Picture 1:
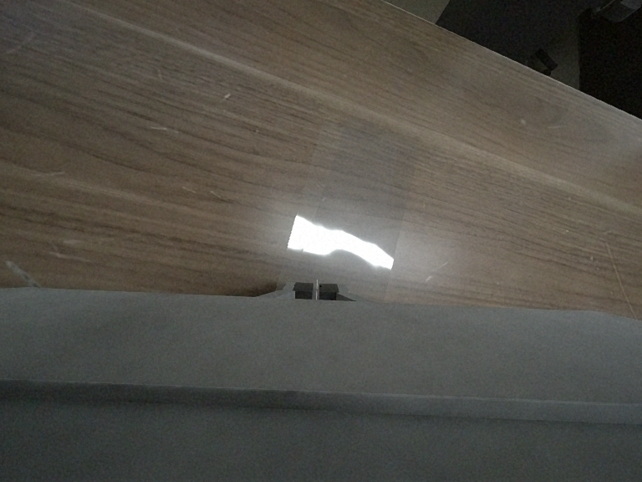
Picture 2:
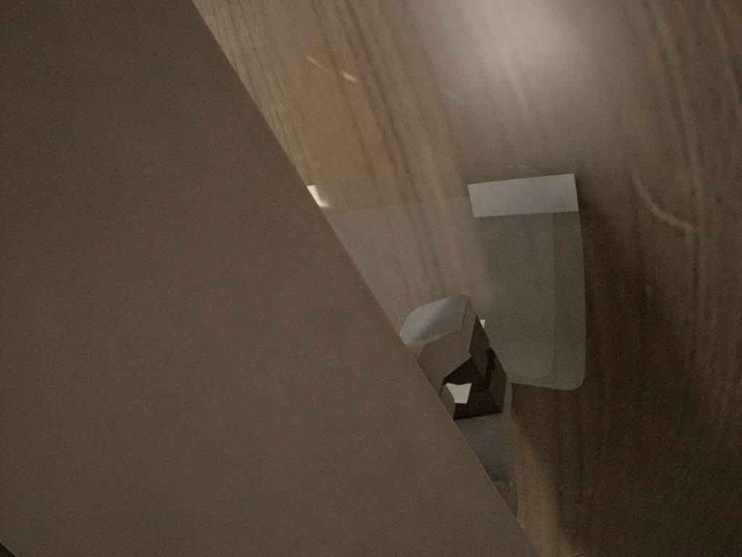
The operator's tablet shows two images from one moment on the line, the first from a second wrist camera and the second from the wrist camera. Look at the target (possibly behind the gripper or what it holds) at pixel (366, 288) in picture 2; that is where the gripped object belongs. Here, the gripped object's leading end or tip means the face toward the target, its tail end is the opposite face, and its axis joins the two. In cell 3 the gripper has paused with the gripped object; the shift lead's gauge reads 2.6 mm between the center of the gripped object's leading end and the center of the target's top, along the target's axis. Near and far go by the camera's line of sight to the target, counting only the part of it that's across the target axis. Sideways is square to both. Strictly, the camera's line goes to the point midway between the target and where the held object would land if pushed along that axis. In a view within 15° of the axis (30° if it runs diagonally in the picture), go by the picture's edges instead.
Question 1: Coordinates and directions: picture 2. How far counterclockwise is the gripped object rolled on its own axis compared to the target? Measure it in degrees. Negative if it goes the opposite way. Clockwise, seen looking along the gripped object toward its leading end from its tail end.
-3.9
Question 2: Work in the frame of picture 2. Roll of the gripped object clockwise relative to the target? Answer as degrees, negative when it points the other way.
3.9
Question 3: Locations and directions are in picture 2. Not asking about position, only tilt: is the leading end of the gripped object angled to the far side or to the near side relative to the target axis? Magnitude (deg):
0.8° to the near side
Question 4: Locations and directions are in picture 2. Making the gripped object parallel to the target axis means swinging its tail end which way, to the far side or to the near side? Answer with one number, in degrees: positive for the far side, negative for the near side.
-0.8
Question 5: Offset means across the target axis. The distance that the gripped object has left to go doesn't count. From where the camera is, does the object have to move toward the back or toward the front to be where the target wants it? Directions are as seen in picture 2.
front
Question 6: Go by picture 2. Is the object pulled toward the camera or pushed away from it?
pushed
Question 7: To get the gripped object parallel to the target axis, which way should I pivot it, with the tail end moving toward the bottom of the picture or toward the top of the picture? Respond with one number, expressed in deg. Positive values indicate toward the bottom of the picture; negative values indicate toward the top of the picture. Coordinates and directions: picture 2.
0.9
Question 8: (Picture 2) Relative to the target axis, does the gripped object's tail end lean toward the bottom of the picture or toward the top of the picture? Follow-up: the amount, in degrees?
0.9° up
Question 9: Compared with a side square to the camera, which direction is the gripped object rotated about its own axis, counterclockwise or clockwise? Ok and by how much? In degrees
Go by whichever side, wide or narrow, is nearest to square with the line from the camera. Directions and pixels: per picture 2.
22.4° clockwise
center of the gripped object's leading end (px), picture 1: (359, 223)
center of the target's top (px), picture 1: (341, 229)
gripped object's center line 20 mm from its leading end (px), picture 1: (372, 215)
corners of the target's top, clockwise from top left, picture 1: (323, 116), (402, 146), (362, 358), (261, 338)
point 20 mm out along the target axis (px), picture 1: (352, 223)
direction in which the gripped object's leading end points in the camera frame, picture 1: [-0.21, 0.15, 0.96]
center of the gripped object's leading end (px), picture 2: (340, 265)
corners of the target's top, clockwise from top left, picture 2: (235, 223), (575, 172), (585, 393), (275, 337)
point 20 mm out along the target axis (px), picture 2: (328, 313)
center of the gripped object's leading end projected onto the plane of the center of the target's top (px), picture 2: (345, 262)
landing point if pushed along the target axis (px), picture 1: (357, 224)
